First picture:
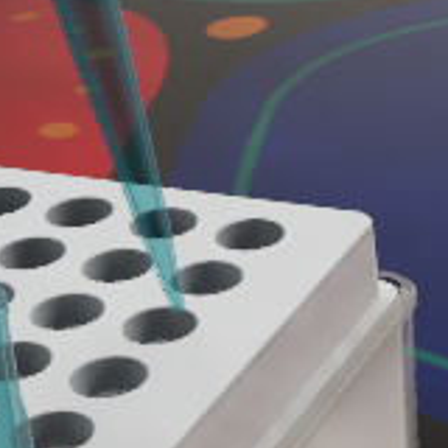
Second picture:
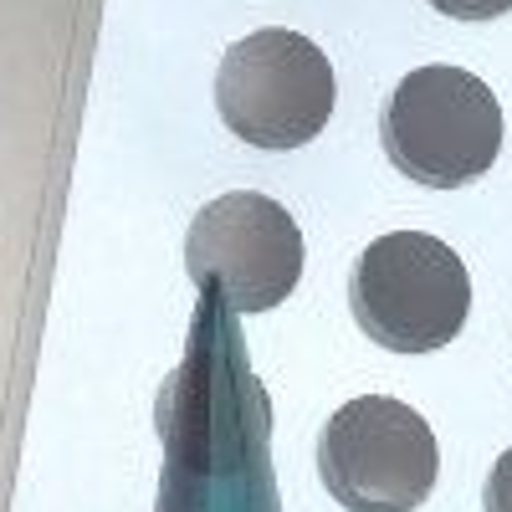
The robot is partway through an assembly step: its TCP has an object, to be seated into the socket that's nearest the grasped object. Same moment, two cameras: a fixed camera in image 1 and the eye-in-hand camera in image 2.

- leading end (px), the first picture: (178, 308)
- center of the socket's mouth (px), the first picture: (159, 324)
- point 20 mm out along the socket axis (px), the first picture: (132, 139)
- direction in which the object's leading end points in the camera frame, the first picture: [0.22, 0.90, 0.37]
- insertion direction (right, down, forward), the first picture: [0.04, 0.84, 0.54]
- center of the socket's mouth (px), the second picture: (243, 251)
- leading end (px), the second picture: (214, 280)
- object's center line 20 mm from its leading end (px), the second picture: (216, 393)
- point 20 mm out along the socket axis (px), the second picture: (172, 308)
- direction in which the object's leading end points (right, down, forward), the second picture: [0.06, -0.16, 0.99]
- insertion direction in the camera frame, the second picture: [0.27, -0.02, 0.96]
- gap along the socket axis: 1 mm
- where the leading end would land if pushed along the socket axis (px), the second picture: (218, 277)
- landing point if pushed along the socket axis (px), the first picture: (180, 317)
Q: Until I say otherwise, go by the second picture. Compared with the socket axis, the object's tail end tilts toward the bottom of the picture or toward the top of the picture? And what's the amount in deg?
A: 8 deg down
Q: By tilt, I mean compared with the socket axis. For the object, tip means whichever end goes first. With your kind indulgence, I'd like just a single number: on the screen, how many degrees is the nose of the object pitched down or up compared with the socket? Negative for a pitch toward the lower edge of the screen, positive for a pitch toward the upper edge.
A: +8°
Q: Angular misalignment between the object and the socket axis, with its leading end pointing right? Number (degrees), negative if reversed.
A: -12
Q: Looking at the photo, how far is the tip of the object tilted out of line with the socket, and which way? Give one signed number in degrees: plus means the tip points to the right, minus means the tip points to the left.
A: -12°
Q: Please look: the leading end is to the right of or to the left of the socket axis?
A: left
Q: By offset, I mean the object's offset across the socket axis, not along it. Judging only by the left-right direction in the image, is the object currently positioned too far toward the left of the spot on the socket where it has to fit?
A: Yes
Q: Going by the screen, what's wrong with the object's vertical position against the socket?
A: It's low
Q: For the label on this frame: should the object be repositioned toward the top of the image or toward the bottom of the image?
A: Top
